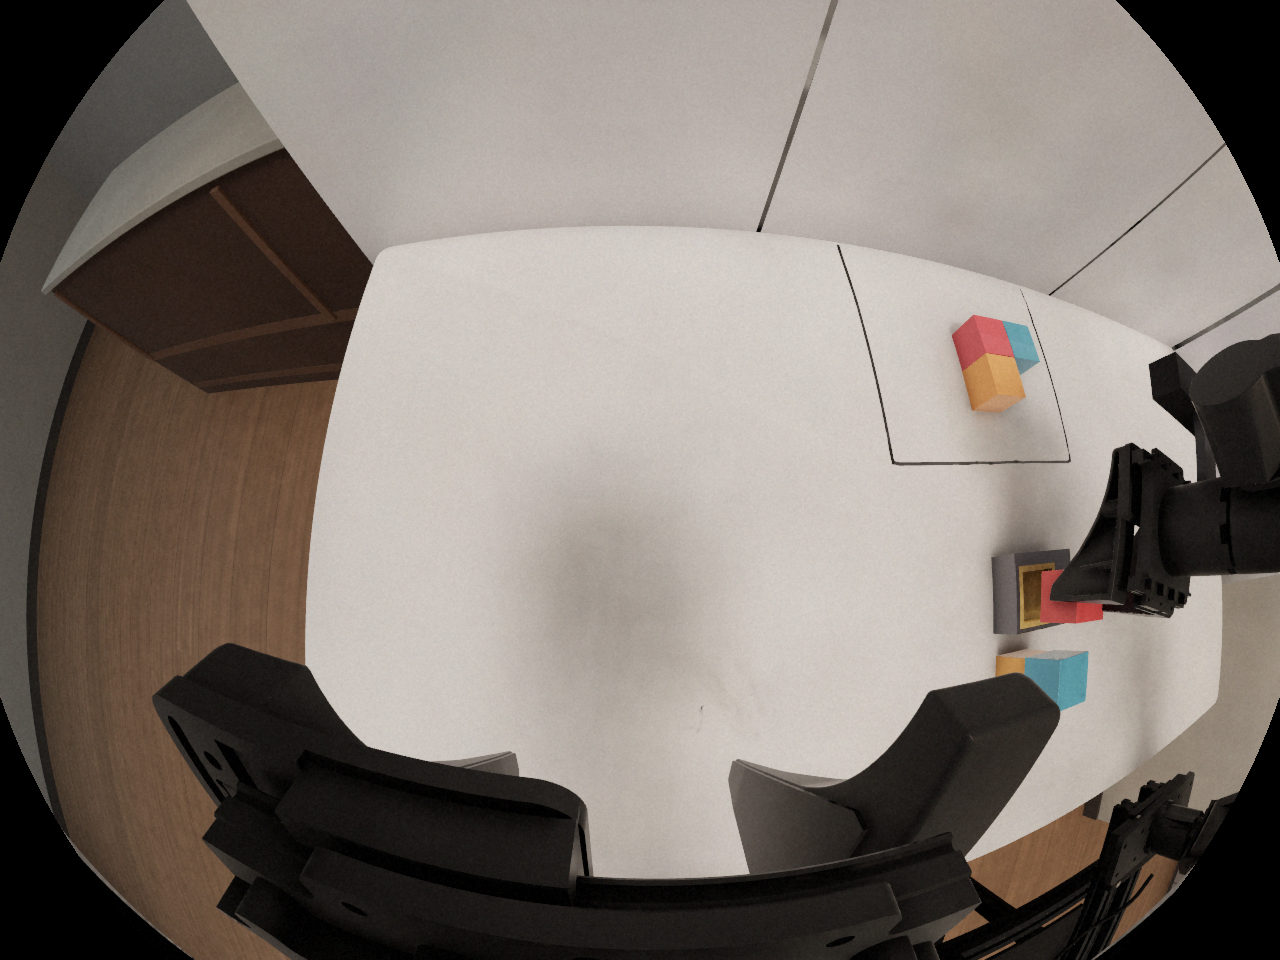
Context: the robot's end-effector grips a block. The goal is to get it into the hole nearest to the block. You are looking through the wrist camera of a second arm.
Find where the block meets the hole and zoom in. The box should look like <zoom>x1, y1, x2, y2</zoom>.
<zoom>990, 530, 1100, 640</zoom>
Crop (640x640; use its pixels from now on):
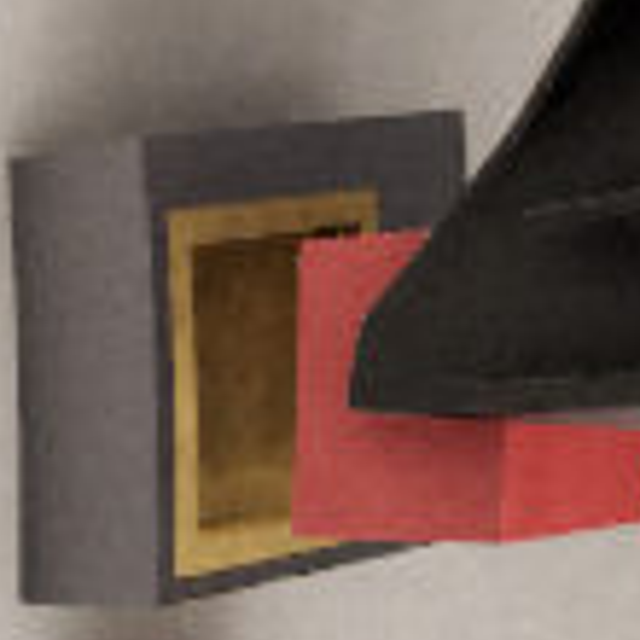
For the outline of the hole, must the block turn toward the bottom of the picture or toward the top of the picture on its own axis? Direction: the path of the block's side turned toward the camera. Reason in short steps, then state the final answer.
Across its leading end, its midline runs from [374, 527] to [382, 239]
Matched to the hole, that would run from [379, 526] to [378, 239]
So it's rolled about 3° toward the top of the picture
Answer: Down
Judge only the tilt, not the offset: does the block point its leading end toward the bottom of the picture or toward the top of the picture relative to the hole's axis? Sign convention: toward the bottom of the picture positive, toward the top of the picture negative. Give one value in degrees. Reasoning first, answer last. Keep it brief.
Leading end at [380, 383]
10 mm back along its center line: [430, 381]
If it were straight, that would be at [430, 379]
The difference has a component of 2.7 px toward the bottom of the picture
At about 7.39 px/mm, that's 2.7 / 7.39 = 0.4 mm
Its rear end leans asin(0.4 / 10) = 2° that way, so its leading end points toward the top of the picture
Answer: -2
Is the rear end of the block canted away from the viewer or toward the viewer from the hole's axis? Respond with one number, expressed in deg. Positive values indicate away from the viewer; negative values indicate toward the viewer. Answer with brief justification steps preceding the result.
If it were straight, the block would be seen about 51° from end-on
It's seen about 51° from end-on
Its rear end leans 51 - 51 = 0°
Answer: 0
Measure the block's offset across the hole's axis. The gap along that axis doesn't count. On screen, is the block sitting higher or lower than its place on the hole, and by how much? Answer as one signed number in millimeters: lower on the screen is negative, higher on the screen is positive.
-2.0 mm
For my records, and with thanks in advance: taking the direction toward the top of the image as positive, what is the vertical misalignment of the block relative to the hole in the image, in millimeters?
-2.0 mm
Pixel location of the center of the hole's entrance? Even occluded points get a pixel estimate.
[284, 377]
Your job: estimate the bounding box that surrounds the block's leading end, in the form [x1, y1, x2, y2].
[289, 236, 460, 537]
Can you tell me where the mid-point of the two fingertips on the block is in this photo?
[438, 385]
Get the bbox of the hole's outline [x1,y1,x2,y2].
[189, 221, 369, 540]
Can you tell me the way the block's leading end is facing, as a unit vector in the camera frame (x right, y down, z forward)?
[0.00, 0.21, 0.98]
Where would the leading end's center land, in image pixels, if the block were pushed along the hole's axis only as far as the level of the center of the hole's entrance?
[284, 391]
